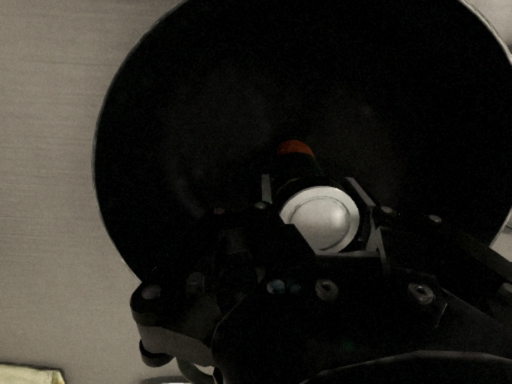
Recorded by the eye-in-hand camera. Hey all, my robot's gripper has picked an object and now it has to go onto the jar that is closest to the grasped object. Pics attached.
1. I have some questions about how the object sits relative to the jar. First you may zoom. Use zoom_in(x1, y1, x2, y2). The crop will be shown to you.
zoom_in(230, 100, 380, 250)
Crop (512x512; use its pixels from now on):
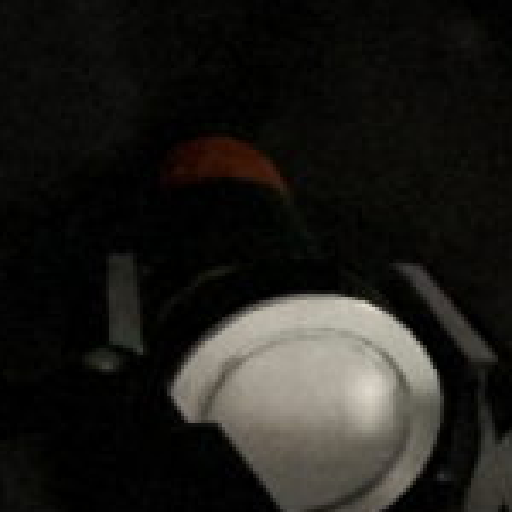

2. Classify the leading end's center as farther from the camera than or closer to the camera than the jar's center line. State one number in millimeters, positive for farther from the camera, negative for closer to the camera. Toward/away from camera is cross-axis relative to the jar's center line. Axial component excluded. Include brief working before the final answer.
Leading end at (279, 378), jar at (244, 350)
Gap along the axis ≈ 26.1 mm
Pushed straight on, it lands at (255, 302)
Its miss has a component of 43.7 px closer to the camera
Scale that way ≈ 4.75 px/mm
Offset = 43.7 / 4.75 = 9.2 mm
So: -9.2

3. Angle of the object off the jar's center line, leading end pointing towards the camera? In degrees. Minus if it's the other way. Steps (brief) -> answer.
If it were straight, the object would be seen about 33° from end-on
It's seen about 30° from end-on
Its rear end leans 33 - 30 = 3° closer to the camera, so its leading end points farther from the camera
So: -3
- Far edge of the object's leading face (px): (307, 480)
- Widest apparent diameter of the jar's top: 195 px
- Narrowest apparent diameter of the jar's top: 165 px
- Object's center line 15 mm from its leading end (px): (301, 428)
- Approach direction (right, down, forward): [0.02, -0.47, 0.88]
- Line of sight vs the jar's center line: 31°
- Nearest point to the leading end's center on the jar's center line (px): (266, 432)
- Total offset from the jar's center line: 10.1 mm
